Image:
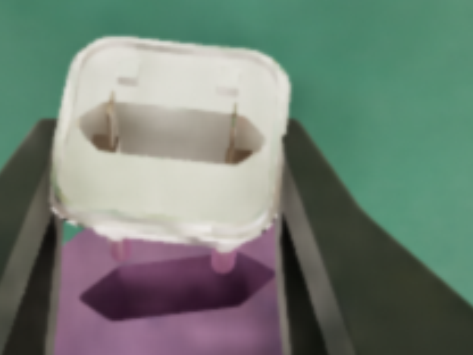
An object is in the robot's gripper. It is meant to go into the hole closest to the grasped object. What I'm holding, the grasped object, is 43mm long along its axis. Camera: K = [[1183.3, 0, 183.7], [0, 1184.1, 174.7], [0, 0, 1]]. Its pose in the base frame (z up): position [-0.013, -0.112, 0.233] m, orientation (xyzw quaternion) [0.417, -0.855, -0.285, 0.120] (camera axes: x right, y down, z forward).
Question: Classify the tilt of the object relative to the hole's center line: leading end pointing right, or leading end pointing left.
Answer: Left
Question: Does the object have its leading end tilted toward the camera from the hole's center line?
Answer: No
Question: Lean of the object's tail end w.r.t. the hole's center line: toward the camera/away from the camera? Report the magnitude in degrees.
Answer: Toward, 24 deg
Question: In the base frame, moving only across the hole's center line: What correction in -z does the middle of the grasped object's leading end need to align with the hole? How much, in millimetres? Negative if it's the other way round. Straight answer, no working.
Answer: -0.7
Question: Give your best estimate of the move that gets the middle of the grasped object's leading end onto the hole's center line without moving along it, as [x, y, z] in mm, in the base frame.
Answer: [0.0, 0.1, 0.7]
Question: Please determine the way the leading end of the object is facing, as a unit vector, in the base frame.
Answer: [-0.72, 0.59, -0.37]
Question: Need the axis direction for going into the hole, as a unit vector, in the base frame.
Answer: [-0.88, 0.47, 0.00]
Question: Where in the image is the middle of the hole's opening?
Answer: (176, 285)
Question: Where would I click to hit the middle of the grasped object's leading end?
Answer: (171, 262)
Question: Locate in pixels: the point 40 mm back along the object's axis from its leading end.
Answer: (170, 132)
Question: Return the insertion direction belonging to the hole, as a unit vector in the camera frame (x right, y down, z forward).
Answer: [0.19, 0.80, 0.57]
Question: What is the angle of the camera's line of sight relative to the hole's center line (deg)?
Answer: 50 deg
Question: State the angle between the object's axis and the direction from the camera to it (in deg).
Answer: 28 deg
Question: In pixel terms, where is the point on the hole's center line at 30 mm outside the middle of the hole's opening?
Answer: (141, 147)
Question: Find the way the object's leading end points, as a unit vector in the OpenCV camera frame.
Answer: [0.00, 0.53, 0.85]
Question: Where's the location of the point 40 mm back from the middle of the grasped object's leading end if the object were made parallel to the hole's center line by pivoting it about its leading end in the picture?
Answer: (122, 66)
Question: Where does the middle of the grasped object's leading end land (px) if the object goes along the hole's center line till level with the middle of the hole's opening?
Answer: (177, 283)
